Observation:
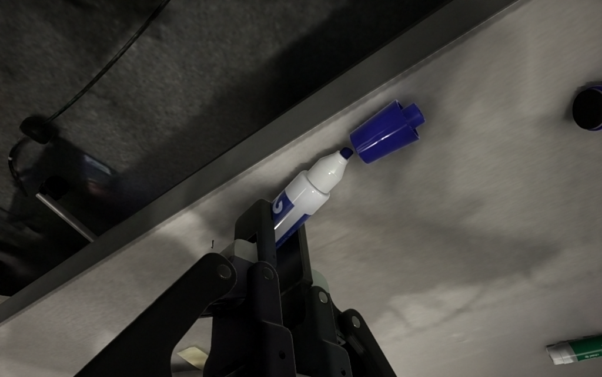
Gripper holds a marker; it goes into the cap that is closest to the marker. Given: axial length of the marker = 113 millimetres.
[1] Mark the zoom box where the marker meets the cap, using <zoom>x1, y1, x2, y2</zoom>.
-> <zoom>300, 110, 400, 210</zoom>
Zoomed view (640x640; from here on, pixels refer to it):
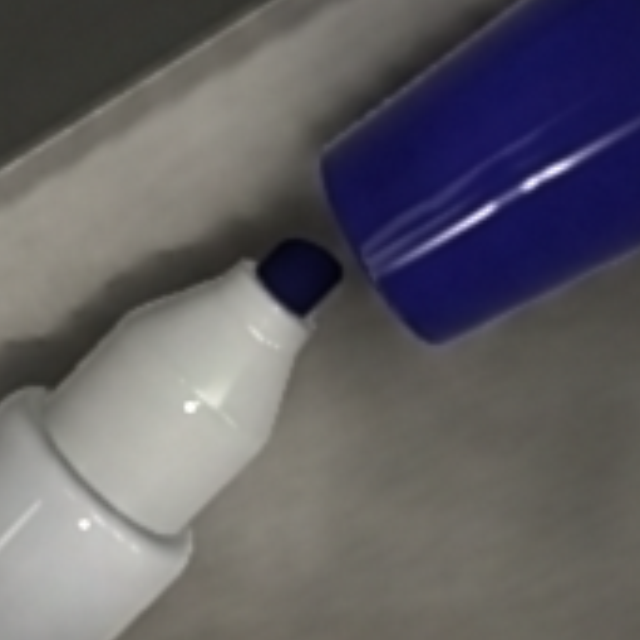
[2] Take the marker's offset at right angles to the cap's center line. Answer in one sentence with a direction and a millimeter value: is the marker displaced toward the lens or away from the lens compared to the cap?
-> It is displaced 2.3 mm toward the lens.
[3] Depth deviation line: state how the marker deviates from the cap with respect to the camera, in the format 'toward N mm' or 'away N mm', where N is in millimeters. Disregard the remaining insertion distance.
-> toward 2.3 mm
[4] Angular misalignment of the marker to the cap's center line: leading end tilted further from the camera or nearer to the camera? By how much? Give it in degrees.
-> Further, 5°
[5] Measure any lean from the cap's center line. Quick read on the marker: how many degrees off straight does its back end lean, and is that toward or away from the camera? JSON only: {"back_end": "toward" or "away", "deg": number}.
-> {"back_end": "toward", "deg": 5}
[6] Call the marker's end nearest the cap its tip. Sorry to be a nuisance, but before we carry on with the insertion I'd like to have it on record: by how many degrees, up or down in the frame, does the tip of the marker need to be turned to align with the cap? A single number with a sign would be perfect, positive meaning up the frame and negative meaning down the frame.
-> -14°
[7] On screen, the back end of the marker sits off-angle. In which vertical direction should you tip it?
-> Up
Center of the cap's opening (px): (382, 247)
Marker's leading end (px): (330, 249)
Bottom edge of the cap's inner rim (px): (434, 334)
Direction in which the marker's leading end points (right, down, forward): [0.66, -0.68, -0.33]
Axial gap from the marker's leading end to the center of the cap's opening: 2.5 mm
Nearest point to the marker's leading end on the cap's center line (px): (351, 266)
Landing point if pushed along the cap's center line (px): (362, 229)
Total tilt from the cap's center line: 15°
